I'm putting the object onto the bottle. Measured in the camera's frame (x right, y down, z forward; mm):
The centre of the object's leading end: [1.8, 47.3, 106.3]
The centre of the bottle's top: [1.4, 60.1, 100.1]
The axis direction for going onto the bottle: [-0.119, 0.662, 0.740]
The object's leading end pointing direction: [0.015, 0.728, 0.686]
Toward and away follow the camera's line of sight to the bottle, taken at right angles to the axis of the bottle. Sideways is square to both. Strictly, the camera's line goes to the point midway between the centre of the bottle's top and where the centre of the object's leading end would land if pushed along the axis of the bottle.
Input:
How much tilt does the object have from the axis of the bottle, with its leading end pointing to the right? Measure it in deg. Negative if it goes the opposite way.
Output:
9

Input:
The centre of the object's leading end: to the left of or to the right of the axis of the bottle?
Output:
left

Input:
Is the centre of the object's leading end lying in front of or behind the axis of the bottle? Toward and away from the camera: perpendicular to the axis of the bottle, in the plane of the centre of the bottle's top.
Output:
behind

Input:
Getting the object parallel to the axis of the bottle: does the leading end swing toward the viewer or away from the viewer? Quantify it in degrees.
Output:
away, 1 degree
